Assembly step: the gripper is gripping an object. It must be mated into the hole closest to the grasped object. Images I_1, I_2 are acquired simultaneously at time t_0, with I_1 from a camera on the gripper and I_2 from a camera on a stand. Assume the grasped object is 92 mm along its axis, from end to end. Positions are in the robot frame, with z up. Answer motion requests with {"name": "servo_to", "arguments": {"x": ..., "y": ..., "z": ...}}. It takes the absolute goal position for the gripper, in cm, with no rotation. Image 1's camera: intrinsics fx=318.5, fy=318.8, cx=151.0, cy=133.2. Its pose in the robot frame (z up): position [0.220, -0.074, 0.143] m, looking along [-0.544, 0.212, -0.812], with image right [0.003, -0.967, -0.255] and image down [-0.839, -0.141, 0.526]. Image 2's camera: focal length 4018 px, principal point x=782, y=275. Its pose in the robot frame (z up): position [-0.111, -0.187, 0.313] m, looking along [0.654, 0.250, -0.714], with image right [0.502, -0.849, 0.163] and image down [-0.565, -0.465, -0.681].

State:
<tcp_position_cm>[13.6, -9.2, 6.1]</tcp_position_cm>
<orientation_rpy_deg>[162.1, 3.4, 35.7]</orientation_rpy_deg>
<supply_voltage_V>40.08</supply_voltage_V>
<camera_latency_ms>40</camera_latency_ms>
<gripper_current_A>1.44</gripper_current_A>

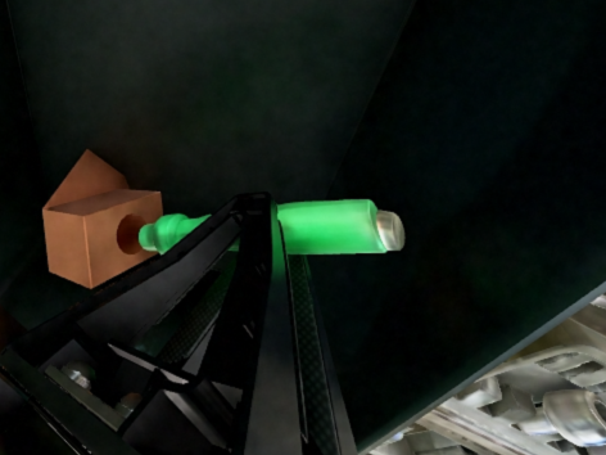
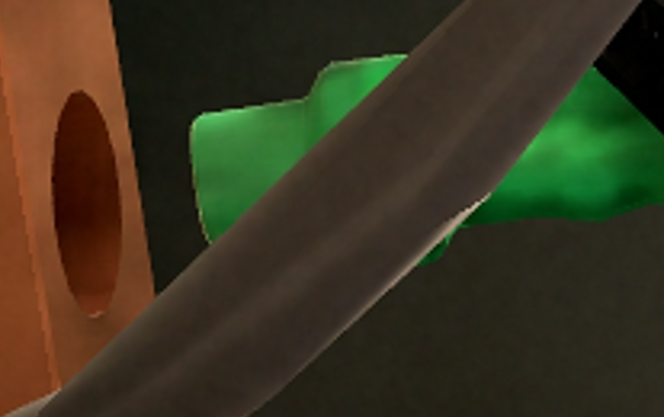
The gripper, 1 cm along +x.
{"name": "servo_to", "arguments": {"x": 14.6, "y": -9.2, "z": 6.1}}
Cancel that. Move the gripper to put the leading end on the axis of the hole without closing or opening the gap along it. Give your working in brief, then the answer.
Now at [13.6, -9.2, 6.1]
Move by [0.0, 0.0, -0.1]
x: 13.6 + 0.0 = 13.6
y: -9.2 + 0.0 = -9.2
z: 6.1 - 0.1 = 6.0
=> {"name": "servo_to", "arguments": {"x": 13.6, "y": -9.2, "z": 6.0}}
